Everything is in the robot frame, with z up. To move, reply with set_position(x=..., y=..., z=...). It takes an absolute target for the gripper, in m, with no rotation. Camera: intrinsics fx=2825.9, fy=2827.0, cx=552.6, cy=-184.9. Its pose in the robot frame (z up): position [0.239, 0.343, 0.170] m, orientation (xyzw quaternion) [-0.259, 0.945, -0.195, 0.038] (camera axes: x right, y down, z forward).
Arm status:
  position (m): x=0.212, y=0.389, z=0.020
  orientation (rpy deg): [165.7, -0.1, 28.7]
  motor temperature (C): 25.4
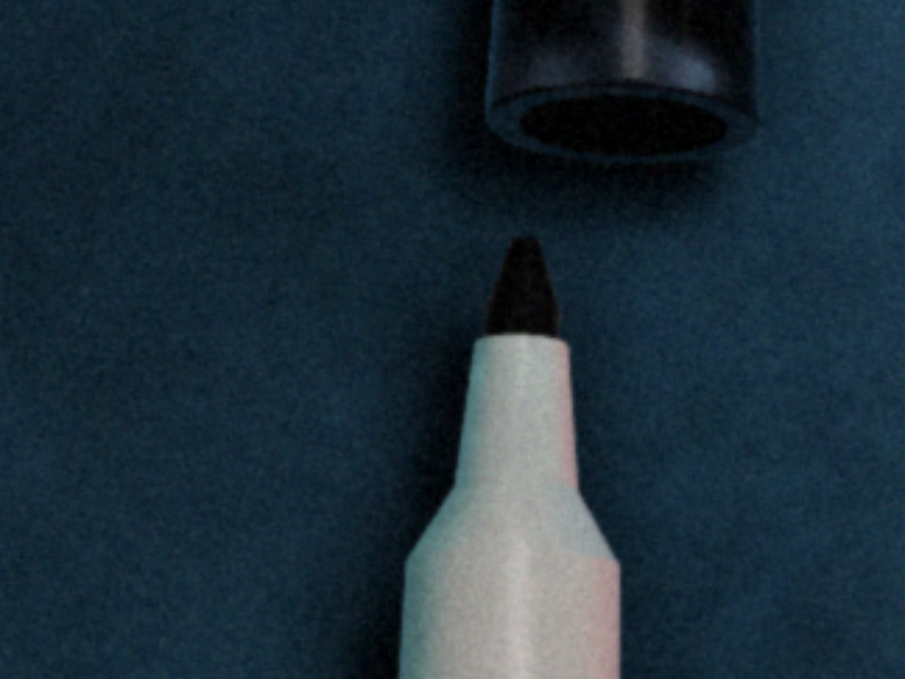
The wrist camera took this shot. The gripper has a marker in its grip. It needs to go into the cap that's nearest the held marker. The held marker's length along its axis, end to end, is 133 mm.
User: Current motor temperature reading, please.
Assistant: 25.4 C
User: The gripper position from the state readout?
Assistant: x=0.212, y=0.389, z=0.020
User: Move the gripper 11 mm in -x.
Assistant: set_position(x=0.201, y=0.389, z=0.020)
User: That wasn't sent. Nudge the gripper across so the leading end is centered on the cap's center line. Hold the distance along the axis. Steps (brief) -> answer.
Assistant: Now at x=0.212, y=0.389, z=0.020
Move by x=-0.005, y=-0.003, z=-0.004
x: 0.212 - 0.005 = 0.207
y: 0.389 - 0.003 = 0.386
z: 0.020 - 0.004 = 0.016
Answer: set_position(x=0.207, y=0.386, z=0.016)
